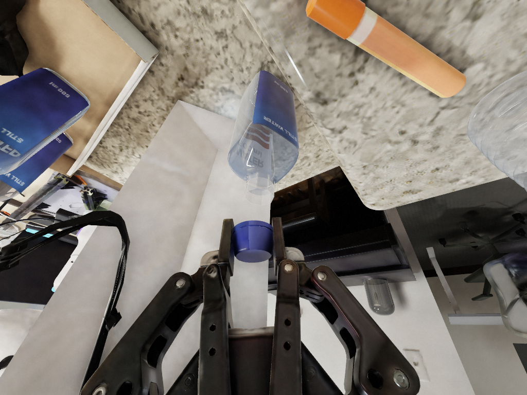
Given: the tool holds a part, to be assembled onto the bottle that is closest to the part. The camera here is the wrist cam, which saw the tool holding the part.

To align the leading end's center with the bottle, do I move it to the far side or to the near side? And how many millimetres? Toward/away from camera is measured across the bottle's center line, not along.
near side, 4.3 mm
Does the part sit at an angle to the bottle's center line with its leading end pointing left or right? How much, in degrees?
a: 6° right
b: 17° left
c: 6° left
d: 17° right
c
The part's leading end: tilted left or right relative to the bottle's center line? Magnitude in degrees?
left, 6°
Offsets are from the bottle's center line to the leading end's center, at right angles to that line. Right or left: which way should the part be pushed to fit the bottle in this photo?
It should be pushed to the right.
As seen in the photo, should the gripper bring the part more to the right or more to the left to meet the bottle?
It should bring it more to the right.
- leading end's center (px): (253, 229)
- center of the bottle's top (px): (258, 197)
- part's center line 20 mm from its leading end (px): (253, 254)
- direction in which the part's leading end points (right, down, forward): [-0.05, -0.79, 0.61]
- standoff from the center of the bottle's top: 28.9 mm
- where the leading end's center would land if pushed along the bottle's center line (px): (256, 199)
